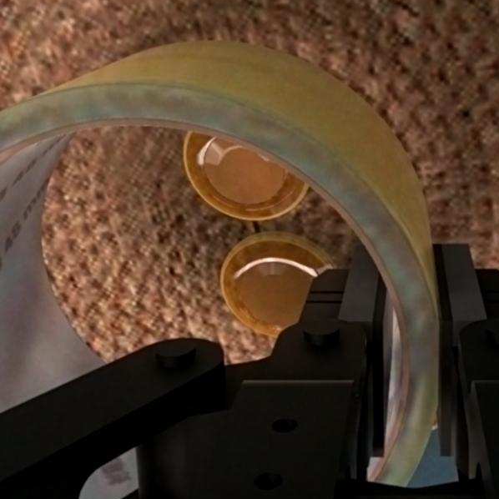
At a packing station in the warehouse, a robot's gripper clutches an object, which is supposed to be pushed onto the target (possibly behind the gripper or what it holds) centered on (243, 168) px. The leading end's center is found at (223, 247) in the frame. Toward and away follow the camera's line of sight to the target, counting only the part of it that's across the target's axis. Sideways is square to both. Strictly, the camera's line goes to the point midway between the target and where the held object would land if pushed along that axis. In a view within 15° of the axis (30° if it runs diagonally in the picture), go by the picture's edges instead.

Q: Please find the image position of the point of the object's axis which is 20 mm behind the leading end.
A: (202, 284)
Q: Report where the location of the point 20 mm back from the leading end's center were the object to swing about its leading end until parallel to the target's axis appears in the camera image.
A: (192, 300)
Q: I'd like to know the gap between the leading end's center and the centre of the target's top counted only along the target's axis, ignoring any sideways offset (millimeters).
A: 16.6
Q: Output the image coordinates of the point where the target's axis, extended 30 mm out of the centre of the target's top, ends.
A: (200, 234)
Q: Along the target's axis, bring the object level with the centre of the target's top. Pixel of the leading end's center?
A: (245, 211)
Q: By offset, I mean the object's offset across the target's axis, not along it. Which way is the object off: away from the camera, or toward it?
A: away
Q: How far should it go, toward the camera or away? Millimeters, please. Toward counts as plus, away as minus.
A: +9.6 mm
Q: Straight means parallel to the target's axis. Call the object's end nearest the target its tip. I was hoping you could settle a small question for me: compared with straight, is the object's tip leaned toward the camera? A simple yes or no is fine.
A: No
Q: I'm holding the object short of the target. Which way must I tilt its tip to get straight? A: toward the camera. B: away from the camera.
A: A
